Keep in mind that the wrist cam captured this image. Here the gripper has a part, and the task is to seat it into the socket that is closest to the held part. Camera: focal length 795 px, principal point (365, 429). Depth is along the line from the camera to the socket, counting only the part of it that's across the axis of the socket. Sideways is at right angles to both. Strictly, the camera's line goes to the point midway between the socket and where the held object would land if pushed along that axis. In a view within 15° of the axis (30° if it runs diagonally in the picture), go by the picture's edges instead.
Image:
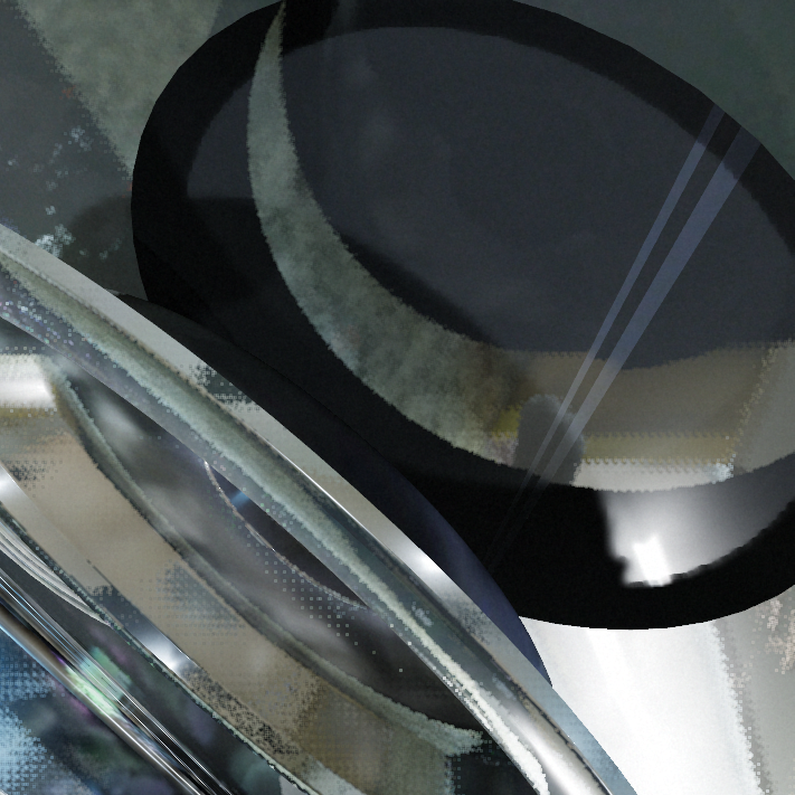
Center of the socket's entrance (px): (441, 391)
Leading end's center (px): (311, 507)
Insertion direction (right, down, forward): [0.48, -0.67, 0.57]
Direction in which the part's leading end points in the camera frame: [0.59, -0.66, 0.46]
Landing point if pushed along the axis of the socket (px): (396, 387)
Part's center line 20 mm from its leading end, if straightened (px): (258, 581)

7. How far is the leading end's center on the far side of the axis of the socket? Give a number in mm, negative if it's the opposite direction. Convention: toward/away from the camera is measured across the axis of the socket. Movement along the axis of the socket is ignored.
8.2

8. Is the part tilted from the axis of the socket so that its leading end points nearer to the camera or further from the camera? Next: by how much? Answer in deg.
7° nearer

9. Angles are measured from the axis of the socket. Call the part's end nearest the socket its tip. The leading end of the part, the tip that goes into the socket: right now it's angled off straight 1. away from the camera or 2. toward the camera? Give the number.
2
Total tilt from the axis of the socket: 9°
